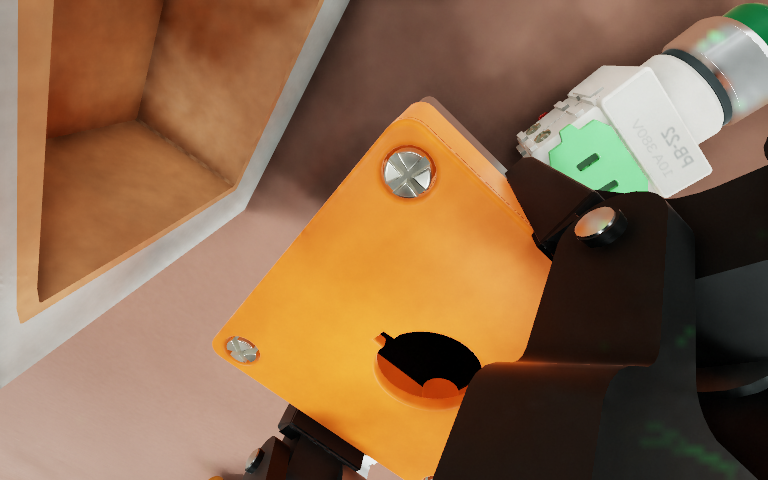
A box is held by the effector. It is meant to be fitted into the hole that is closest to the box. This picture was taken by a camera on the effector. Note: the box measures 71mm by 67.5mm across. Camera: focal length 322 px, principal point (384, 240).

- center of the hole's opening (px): (201, 123)
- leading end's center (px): (332, 198)
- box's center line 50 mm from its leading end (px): (459, 306)
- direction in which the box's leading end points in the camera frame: [-0.75, -0.63, -0.19]
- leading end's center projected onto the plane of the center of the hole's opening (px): (224, 121)
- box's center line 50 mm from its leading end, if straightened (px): (470, 296)
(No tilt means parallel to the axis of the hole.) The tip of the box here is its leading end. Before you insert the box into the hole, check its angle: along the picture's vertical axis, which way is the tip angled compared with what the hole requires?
Up
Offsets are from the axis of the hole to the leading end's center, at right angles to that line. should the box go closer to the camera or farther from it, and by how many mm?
closer to the camera, 9 mm
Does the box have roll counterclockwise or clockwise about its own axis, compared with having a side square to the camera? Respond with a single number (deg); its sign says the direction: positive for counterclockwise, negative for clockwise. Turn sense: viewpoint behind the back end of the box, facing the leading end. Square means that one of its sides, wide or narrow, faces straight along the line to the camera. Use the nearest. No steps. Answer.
28
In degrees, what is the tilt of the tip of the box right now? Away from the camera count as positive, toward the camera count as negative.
-2°
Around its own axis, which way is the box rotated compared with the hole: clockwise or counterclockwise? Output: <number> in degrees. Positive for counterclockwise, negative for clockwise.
-1
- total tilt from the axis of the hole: 5°
